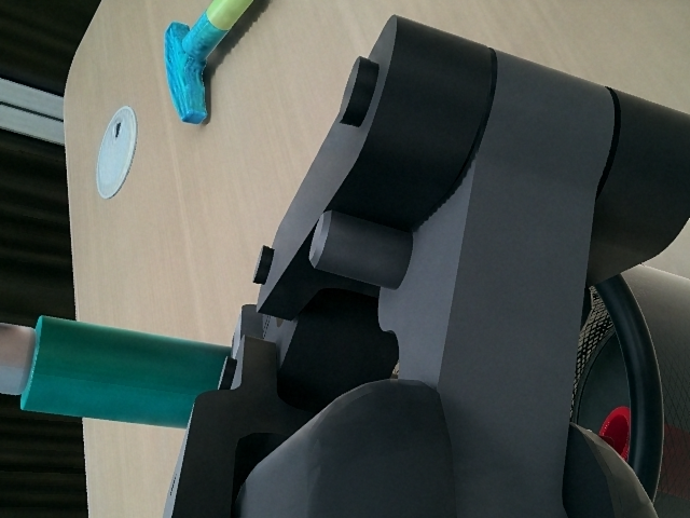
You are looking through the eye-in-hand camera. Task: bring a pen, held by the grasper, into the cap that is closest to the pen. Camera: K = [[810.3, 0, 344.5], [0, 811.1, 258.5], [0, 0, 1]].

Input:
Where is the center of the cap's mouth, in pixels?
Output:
[613, 439]
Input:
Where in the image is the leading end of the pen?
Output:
[611, 444]
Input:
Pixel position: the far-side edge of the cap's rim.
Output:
[602, 435]
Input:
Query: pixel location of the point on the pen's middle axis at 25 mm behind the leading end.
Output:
[525, 432]
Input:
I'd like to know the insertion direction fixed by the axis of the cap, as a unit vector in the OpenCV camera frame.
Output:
[0.94, 0.34, 0.08]
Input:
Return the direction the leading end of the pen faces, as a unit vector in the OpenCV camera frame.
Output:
[0.89, 0.20, 0.40]
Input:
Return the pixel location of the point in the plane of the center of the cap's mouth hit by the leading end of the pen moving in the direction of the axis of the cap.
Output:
[625, 449]
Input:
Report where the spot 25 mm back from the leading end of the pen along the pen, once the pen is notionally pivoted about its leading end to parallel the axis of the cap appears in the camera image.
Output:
[512, 409]
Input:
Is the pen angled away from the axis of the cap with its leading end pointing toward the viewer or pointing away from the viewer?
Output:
away
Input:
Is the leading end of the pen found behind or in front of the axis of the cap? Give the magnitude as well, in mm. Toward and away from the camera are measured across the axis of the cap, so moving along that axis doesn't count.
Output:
7.3 mm in front
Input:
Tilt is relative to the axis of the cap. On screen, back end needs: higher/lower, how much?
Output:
Higher, 9°
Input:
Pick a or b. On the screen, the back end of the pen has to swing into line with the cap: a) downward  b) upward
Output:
b
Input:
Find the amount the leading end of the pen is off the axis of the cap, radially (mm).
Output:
7.4
